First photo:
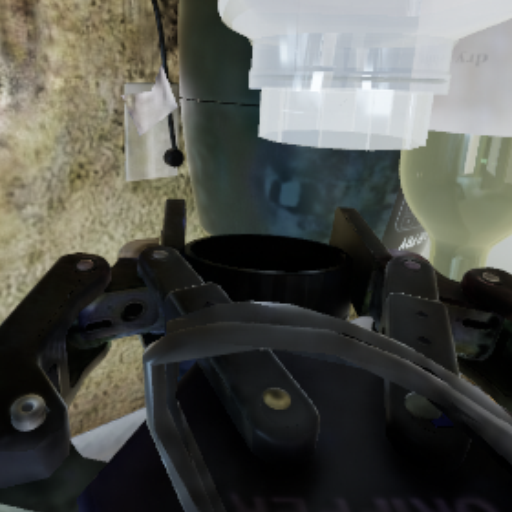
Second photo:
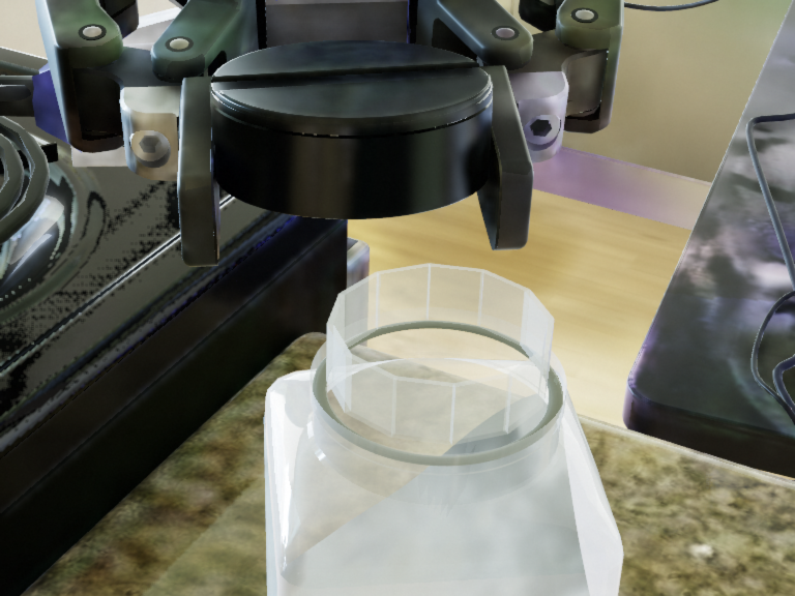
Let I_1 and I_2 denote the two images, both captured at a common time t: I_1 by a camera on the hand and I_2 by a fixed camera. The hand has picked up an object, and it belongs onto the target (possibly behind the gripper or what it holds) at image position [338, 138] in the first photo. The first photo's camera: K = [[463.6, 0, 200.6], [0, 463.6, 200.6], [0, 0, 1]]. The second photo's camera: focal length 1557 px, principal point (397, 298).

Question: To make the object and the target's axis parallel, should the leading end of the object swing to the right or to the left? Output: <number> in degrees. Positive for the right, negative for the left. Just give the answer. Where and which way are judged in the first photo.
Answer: 1.1
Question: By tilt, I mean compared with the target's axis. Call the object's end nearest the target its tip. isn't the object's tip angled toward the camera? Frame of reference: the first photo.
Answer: no
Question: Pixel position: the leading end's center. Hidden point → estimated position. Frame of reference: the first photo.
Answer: (266, 250)
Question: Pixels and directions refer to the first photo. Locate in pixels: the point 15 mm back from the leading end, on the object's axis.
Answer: (263, 294)
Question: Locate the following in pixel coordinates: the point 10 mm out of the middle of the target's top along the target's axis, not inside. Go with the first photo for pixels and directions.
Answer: (334, 170)
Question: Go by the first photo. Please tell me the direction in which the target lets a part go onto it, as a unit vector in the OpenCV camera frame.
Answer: [0.02, -0.97, -0.26]
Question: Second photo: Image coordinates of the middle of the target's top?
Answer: (441, 321)
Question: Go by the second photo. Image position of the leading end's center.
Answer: (352, 169)
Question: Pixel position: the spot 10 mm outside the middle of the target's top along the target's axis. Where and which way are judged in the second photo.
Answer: (443, 281)
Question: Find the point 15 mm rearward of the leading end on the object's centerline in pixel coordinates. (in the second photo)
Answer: (351, 97)
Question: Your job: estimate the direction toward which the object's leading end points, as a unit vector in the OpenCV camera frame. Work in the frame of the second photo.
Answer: [0.00, 0.91, 0.41]
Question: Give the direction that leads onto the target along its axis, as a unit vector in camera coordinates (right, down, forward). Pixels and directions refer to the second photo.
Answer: [-0.03, 0.85, 0.53]
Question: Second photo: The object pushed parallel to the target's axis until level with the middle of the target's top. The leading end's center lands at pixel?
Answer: (349, 327)
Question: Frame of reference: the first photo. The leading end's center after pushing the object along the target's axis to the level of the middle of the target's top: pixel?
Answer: (273, 136)
